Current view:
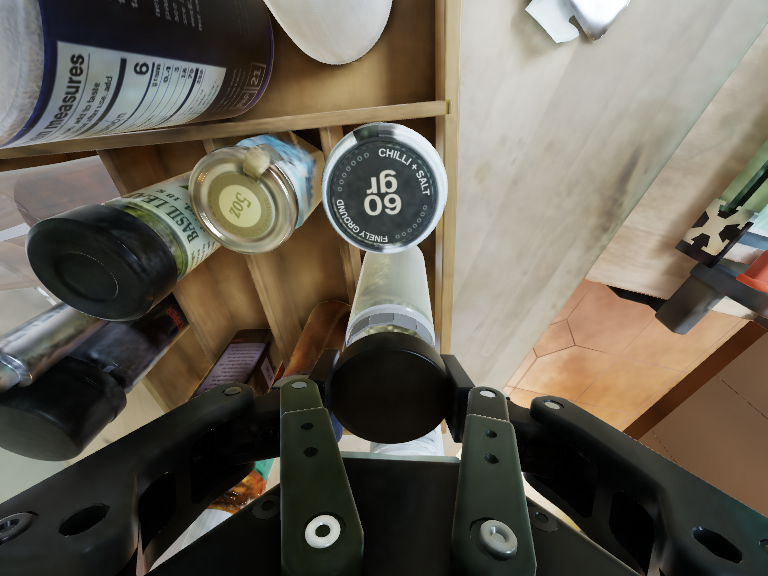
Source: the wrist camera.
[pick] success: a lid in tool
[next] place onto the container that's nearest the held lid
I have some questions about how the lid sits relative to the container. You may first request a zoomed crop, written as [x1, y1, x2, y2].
[320, 250, 490, 420]
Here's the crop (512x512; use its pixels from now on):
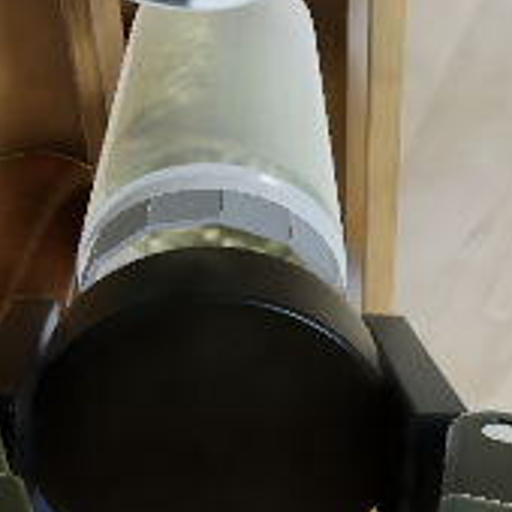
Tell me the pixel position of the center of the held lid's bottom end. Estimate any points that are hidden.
(210, 391)
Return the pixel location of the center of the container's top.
(208, 322)
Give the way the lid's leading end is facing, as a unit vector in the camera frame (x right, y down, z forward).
[0.02, -0.39, 0.92]
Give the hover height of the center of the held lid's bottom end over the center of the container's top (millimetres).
16 mm
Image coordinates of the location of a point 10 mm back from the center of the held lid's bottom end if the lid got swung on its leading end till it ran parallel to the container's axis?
(208, 448)
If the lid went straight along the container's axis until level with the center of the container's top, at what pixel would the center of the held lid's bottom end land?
(213, 312)
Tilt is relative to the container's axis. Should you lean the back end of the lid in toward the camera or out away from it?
away
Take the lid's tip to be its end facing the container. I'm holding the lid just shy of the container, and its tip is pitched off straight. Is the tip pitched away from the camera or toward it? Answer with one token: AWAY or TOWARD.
AWAY
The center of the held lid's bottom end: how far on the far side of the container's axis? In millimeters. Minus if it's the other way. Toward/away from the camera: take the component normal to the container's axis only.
-2
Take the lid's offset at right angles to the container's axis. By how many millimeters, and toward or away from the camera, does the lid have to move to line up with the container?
2 mm away from the camera.
